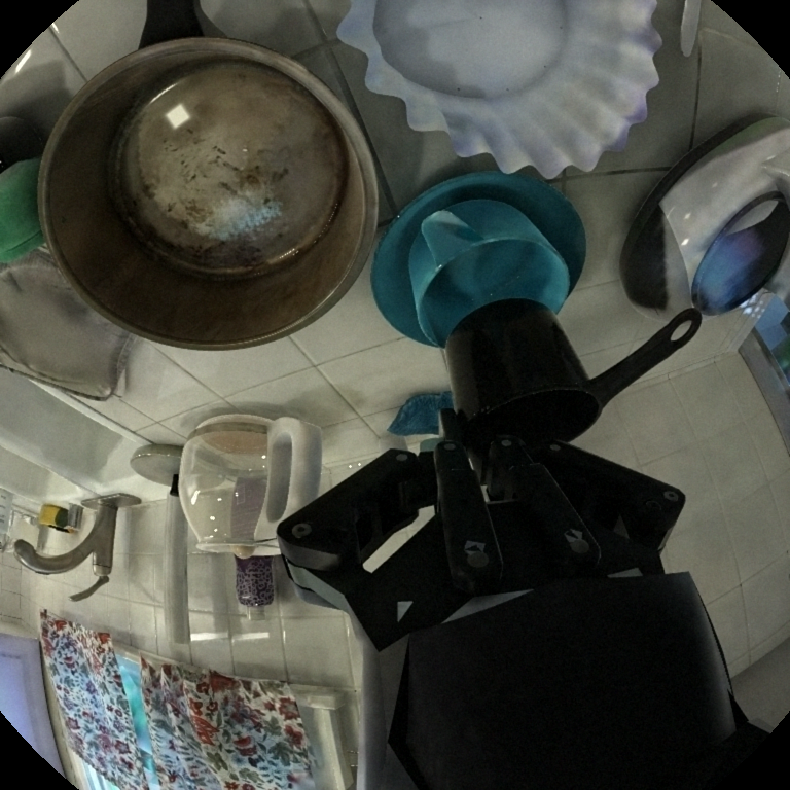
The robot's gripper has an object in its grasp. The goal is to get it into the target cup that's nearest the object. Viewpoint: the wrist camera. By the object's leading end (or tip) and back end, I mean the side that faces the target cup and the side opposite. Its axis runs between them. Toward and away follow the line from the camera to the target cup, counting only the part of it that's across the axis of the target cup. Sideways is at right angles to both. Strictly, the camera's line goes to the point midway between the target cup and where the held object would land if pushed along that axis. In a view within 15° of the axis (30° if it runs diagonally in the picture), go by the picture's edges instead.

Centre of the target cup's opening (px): (497,304)
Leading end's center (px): (502,339)
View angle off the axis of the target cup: 49°
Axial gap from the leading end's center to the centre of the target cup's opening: 14 mm
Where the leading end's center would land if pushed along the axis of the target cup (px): (495,322)

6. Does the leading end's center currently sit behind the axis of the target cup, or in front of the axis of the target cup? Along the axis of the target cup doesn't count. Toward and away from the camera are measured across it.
Behind

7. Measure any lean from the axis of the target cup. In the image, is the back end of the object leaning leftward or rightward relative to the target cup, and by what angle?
Leftward, 2°

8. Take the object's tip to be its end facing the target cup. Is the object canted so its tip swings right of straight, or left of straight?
Right

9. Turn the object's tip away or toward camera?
toward

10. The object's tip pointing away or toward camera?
away
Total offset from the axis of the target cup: 16 mm
